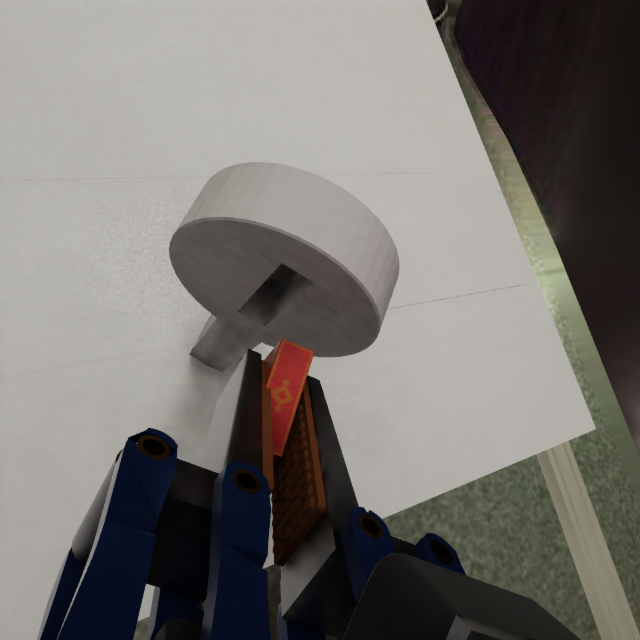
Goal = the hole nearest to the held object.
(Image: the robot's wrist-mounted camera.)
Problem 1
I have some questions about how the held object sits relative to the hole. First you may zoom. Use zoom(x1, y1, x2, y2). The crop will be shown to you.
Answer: zoom(180, 180, 430, 430)
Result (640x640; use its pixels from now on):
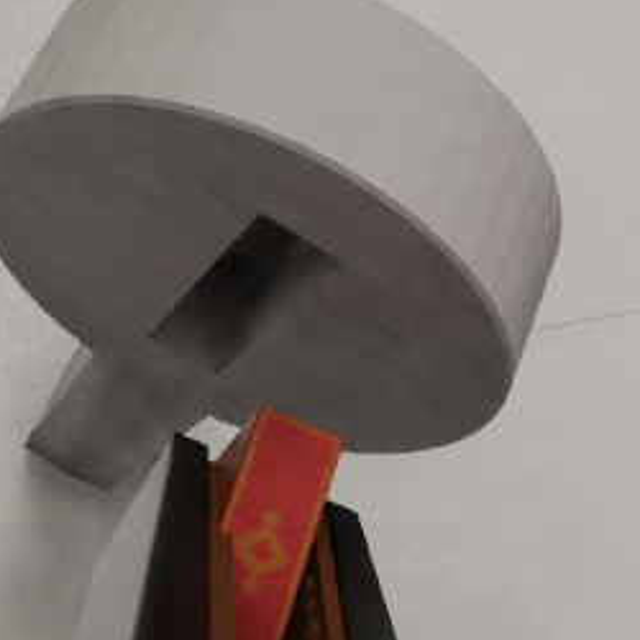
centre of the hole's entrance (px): [235, 303]
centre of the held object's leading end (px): [255, 472]
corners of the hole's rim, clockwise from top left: [260, 212], [343, 262], [215, 376], [146, 337]
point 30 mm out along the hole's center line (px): [142, 498]
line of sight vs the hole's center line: 61°
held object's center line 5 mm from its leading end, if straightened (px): [240, 506]
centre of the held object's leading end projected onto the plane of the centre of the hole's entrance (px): [312, 340]

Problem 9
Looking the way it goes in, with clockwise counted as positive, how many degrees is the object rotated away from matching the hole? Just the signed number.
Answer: -7

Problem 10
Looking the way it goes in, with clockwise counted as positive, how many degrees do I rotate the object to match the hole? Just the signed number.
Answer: +7

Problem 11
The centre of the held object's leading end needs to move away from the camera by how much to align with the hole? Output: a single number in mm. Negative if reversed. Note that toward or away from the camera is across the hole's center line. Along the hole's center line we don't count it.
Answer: -0.6

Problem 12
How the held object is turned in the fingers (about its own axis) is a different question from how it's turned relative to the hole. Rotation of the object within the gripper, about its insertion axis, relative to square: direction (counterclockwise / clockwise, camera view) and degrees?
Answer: counterclockwise, 8°

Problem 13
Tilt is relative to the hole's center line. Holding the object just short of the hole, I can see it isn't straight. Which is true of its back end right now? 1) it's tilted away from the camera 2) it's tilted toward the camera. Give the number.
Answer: 1
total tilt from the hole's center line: 5°
